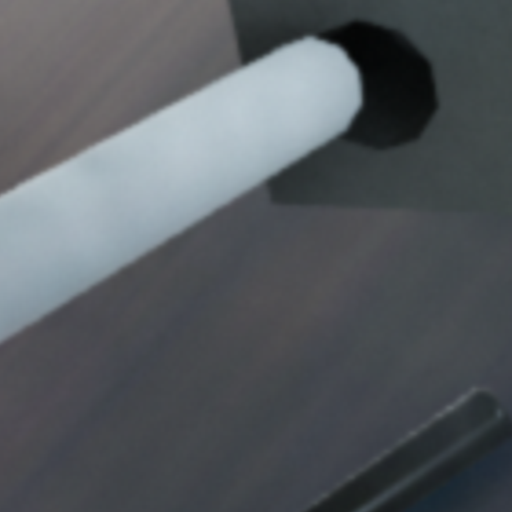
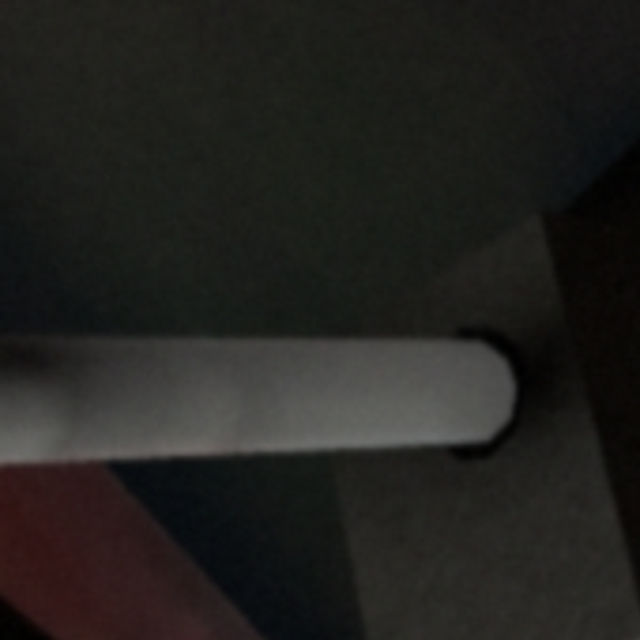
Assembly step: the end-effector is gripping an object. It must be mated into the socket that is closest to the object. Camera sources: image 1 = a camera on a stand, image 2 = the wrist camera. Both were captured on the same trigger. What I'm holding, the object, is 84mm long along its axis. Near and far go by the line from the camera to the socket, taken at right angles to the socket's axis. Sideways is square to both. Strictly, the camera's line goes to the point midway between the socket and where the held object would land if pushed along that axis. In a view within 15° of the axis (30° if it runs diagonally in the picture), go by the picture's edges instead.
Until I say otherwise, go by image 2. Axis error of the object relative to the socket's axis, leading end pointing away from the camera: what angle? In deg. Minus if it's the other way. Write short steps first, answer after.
If it were straight, the object would be seen about 44° from end-on
It's seen about 38° from end-on
Its rear end leans 44 - 38 = 6° toward the camera, so its leading end points away from the camera
Answer: 6
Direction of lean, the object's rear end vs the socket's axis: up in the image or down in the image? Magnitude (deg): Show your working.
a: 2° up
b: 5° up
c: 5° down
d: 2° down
Leading end at (480, 391)
30 mm back along its center line: (132, 397)
If it were straight, that would be at (100, 340)
The difference has a component of 52.5 px down in the image
At about 18.62 px/mm, that's 52.5 / 18.62 = 2.8 mm
Its rear end leans asin(2.8 / 30) = 5° that way, so its leading end points up in the image
Answer: c
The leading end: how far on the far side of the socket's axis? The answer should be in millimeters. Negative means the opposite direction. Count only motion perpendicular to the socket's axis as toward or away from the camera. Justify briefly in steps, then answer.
Image 2: leading end at (480, 391), socket at (475, 391)
Image 1: leading end at (320, 84), socket at (369, 86)
Let g be the gap along the axis, d the offset away from image 2's camera, and s the offset downward in image 2
s ≈ 0.0 mm
In image 2 it looks -0.3 mm out along the axis: 0.7 g + 0.71 d = -0.3
In image 1 it looks -2.2 mm across the axis (down is positive): 0.93 d - 0.38 s = -2.2
Solving: g = 2.0 mm, d = -2.4 mm
Answer: -2.4
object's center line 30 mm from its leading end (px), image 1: (25, 253)
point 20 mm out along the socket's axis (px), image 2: (240, 359)
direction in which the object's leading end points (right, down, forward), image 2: [0.67, 0.10, 0.74]
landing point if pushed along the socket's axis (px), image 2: (502, 394)
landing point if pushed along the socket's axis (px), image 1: (334, 71)
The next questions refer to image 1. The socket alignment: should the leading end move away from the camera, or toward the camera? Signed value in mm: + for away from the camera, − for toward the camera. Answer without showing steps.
-1.0
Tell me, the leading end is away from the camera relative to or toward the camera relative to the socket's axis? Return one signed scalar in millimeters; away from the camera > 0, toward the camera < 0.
1.0
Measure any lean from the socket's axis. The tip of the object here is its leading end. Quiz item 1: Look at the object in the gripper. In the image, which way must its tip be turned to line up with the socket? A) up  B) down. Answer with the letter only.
A
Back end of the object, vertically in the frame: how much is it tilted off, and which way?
8°, up
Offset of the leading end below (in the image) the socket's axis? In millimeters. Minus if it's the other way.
-2.2
